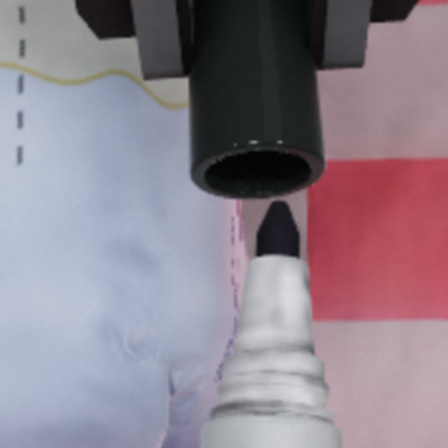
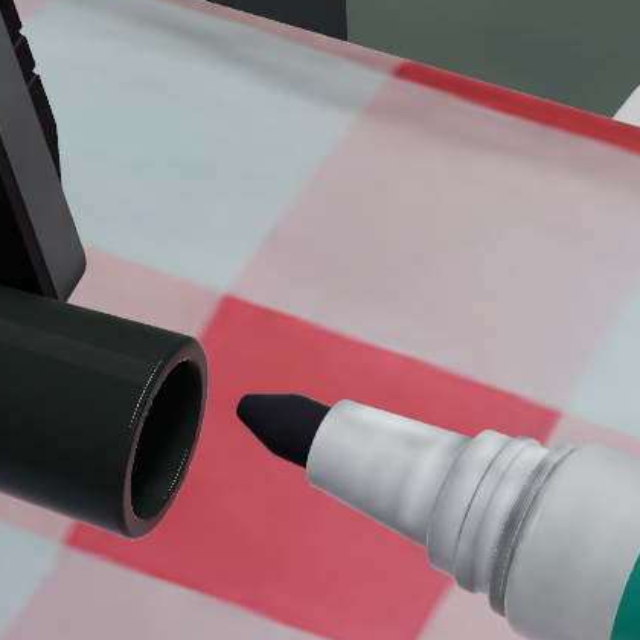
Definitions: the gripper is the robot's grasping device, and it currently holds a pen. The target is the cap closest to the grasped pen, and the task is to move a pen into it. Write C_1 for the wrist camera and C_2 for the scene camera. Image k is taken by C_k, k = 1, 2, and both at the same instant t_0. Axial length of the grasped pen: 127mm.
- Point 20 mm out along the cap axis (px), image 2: (405, 515)
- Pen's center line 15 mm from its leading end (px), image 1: (275, 327)

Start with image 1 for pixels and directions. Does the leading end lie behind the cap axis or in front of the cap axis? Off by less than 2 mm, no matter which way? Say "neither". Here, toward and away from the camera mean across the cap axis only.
In front

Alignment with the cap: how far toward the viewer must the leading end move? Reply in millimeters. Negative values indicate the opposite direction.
-4.1
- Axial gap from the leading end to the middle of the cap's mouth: 5.5 mm
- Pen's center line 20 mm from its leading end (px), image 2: (472, 503)

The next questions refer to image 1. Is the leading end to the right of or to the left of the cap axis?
Right

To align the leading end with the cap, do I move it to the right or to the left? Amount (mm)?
2.3 mm left
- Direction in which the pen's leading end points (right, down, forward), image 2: [-0.87, -0.36, 0.34]
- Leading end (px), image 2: (240, 404)
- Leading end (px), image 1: (279, 202)
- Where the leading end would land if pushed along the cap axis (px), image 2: (175, 384)
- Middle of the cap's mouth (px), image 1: (257, 173)

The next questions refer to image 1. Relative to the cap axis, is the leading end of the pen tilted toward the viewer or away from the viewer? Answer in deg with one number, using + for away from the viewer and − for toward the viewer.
-2

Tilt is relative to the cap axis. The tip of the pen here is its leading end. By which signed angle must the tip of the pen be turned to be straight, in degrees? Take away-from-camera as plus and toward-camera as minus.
+2°
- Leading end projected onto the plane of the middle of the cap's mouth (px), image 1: (276, 158)

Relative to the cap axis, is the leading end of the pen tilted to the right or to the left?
Right
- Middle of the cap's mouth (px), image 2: (166, 439)
